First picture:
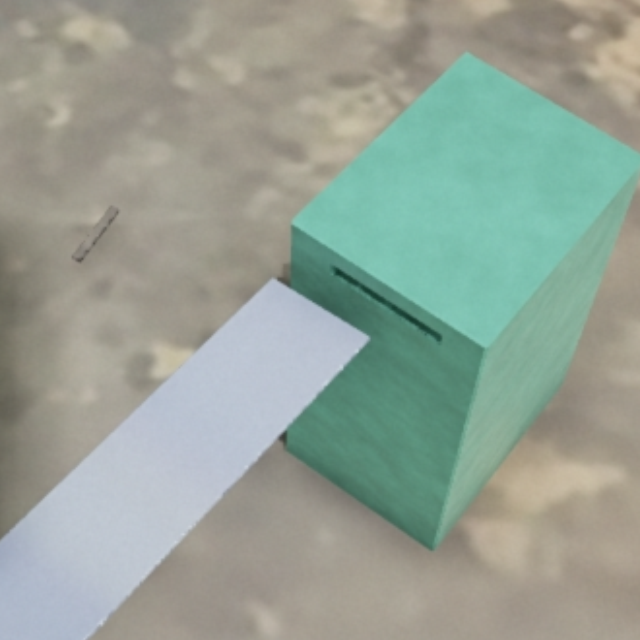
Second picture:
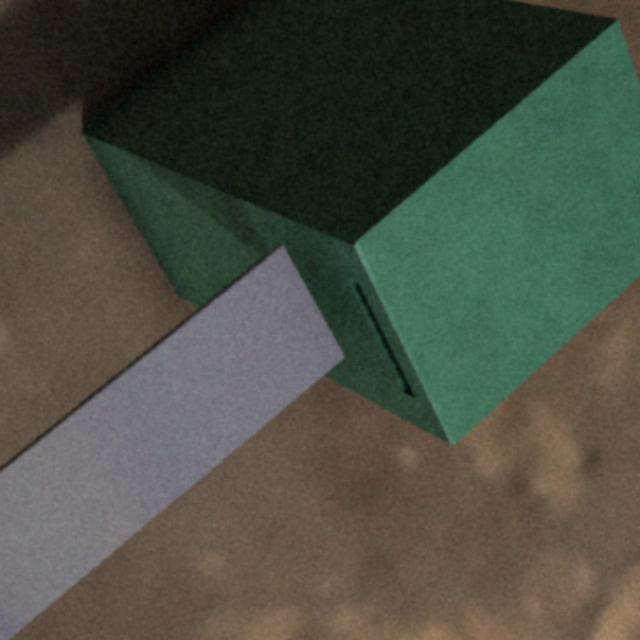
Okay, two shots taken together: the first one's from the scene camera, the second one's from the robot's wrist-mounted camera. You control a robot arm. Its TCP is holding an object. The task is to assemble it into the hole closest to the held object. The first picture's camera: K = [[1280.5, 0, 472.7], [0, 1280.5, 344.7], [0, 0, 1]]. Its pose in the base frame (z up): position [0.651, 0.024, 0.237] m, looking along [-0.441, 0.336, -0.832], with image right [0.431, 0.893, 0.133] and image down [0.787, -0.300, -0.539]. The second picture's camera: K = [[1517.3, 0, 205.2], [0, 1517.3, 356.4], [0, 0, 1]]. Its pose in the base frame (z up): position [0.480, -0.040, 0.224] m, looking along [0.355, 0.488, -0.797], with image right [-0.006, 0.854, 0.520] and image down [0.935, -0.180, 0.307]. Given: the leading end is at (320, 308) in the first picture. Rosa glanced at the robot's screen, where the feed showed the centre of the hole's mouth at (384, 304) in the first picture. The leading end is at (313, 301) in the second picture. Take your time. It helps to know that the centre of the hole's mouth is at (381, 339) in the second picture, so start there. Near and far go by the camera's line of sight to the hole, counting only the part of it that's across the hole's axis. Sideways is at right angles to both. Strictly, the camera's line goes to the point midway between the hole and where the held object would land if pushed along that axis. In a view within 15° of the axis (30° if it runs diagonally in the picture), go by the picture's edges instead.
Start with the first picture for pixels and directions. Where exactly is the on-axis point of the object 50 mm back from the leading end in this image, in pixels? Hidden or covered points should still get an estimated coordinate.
(96, 535)

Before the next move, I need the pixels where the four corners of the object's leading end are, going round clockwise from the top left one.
(273, 277), (368, 336), (368, 340), (273, 281)

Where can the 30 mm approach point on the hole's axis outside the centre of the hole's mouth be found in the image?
(263, 436)

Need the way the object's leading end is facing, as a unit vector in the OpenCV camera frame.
[0.57, -0.65, 0.50]

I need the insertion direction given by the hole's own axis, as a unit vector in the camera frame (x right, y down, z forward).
[0.55, -0.66, 0.51]

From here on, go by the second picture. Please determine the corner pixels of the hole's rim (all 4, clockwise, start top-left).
(345, 277), (358, 283), (416, 399), (403, 392)

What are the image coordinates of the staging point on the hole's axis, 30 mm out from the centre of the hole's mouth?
(219, 482)

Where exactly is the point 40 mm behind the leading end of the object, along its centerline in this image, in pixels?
(83, 489)

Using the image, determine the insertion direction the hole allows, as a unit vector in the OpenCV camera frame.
[0.74, -0.63, 0.24]

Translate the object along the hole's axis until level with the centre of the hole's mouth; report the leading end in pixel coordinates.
(336, 281)

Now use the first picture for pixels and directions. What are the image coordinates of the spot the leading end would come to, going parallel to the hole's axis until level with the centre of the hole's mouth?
(337, 290)

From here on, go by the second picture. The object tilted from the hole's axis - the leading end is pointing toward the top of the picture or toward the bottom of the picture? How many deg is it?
Down, 1°

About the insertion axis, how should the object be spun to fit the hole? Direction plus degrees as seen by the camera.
CW 5°

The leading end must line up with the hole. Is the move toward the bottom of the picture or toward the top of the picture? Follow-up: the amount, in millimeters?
Down, 10.0 mm
